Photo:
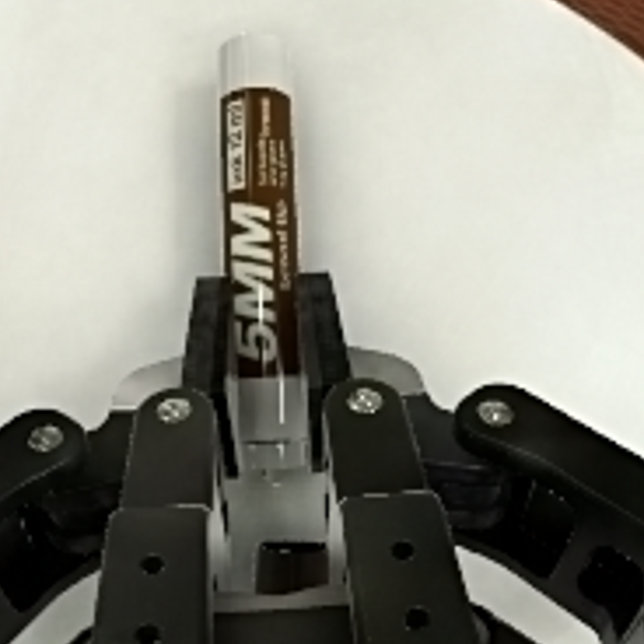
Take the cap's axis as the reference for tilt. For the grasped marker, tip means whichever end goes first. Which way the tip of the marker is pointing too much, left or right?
It points too much to the right.
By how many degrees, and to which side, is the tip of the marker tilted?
6° to the right
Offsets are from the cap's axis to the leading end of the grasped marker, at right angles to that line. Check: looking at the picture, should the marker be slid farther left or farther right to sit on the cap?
Farther right
